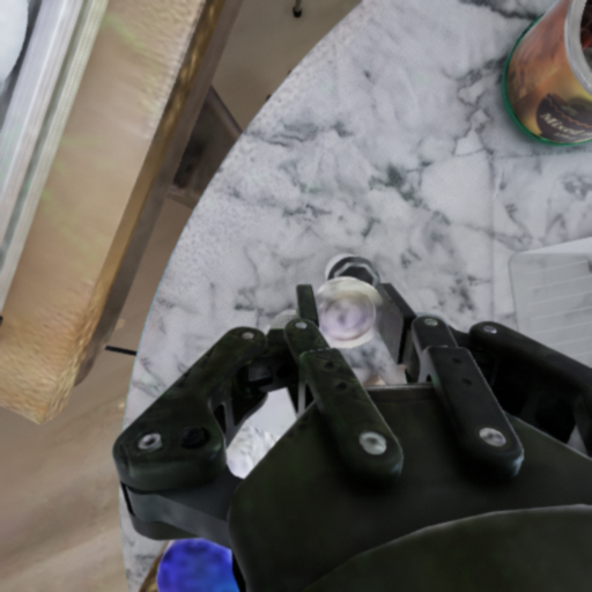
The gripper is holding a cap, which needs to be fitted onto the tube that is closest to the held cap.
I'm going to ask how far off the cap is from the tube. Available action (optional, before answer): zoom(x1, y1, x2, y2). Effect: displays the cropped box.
zoom(270, 230, 410, 370)
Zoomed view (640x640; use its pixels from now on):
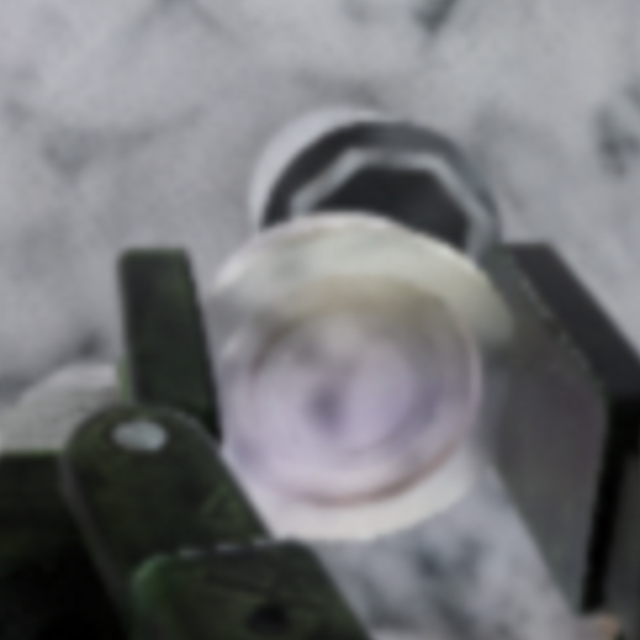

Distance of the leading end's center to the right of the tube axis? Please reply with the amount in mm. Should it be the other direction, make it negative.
-7

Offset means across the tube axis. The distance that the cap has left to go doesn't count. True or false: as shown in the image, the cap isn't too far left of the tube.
False

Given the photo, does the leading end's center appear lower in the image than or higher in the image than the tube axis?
Lower

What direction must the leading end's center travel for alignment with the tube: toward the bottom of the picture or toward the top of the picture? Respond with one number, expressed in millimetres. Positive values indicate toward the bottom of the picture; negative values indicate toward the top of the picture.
-8

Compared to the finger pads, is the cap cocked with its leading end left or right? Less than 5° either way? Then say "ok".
ok

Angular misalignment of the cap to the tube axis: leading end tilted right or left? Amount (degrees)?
5° left

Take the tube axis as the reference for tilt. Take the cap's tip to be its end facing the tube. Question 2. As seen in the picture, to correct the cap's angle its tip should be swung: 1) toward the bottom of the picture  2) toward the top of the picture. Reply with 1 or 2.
1

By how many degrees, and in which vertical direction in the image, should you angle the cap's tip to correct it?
19° down

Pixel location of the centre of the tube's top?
(390, 254)

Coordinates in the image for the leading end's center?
(329, 334)

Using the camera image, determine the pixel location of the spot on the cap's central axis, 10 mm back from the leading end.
(343, 381)

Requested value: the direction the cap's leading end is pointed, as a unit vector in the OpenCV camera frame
[-0.02, -0.45, 0.89]

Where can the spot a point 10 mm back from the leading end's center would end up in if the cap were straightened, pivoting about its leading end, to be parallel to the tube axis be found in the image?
(335, 350)

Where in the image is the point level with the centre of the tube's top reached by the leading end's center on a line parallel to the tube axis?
(324, 322)

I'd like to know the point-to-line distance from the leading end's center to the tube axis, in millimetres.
10
